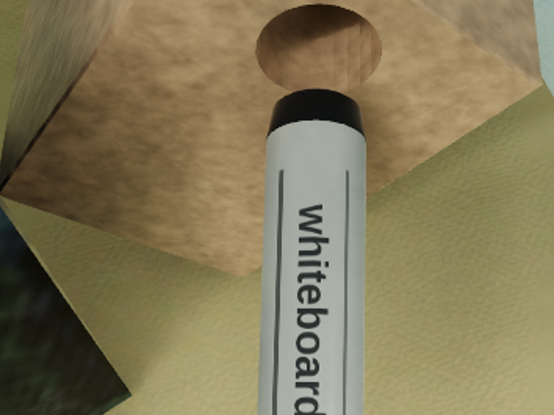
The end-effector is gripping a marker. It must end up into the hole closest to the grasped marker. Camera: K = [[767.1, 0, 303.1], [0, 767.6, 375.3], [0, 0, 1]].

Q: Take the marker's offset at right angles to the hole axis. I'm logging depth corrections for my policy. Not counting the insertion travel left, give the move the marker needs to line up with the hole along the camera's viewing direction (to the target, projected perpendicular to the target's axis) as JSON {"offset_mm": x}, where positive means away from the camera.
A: {"offset_mm": -1.8}
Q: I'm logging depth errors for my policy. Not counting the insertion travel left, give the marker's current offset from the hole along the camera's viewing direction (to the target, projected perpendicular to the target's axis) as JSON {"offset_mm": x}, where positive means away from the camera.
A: {"offset_mm": 1.8}
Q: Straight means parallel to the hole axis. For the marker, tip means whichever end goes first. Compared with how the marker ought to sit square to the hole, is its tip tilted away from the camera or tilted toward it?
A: Toward it
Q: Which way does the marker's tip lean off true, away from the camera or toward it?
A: Toward
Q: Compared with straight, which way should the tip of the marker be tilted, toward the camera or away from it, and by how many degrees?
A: Away from the camera, 9°
